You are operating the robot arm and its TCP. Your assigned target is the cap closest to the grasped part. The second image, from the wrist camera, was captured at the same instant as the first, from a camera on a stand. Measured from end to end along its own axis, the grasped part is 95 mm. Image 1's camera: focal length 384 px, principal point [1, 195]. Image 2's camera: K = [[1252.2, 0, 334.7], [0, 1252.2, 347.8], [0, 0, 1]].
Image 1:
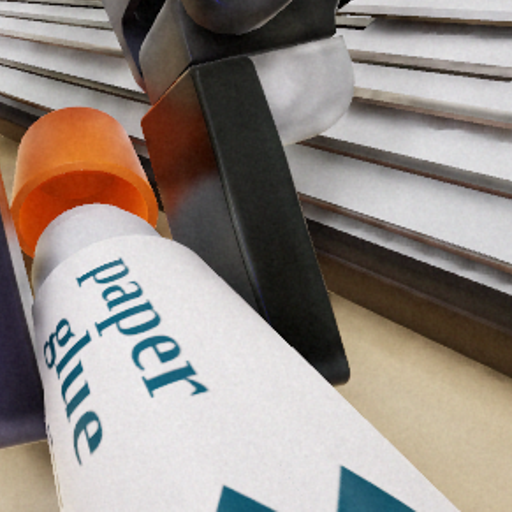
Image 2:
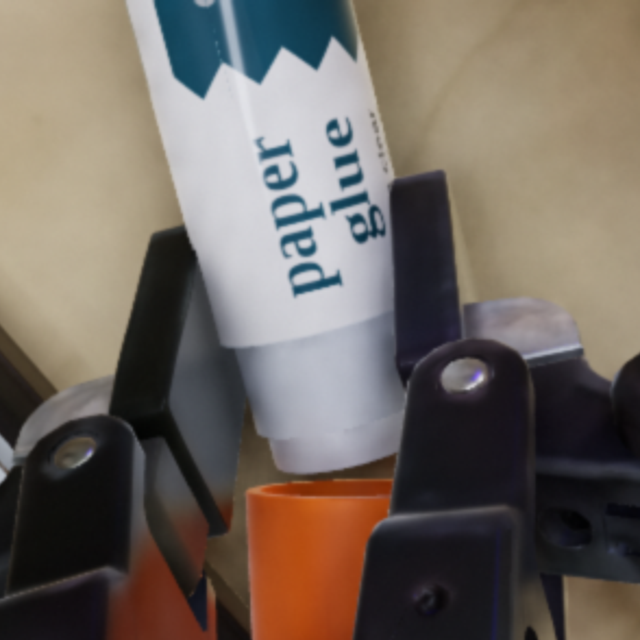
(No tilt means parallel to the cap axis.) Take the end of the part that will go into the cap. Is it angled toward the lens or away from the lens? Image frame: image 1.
Away from the lens

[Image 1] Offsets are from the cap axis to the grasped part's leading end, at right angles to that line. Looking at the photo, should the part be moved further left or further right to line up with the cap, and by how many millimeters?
Further left, 1 mm

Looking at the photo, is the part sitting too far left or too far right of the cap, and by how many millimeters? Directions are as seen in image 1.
Too far right, 1 mm

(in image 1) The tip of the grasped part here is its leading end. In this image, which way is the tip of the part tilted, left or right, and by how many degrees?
Left, 11 degrees

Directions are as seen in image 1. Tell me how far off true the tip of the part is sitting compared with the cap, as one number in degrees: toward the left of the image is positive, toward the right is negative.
11°

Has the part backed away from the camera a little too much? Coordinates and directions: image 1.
Yes

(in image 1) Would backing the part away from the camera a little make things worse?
Yes
